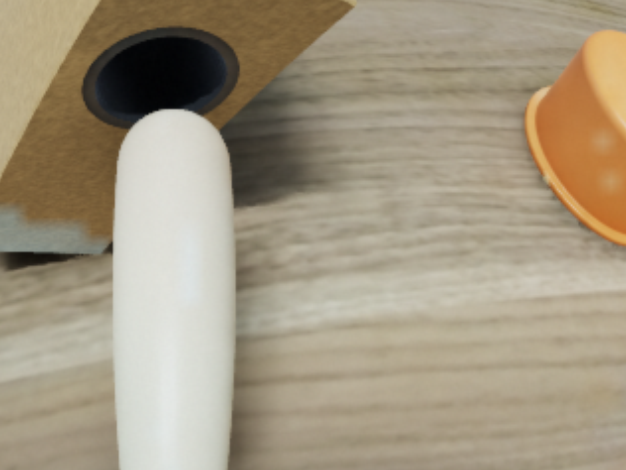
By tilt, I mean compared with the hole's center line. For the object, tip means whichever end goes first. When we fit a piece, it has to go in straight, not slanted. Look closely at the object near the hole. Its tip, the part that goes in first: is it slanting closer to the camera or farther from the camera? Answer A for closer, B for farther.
A
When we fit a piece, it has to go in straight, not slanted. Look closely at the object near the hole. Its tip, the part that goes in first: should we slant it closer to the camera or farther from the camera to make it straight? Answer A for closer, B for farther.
B
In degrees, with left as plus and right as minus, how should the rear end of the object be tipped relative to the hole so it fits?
-12.2°
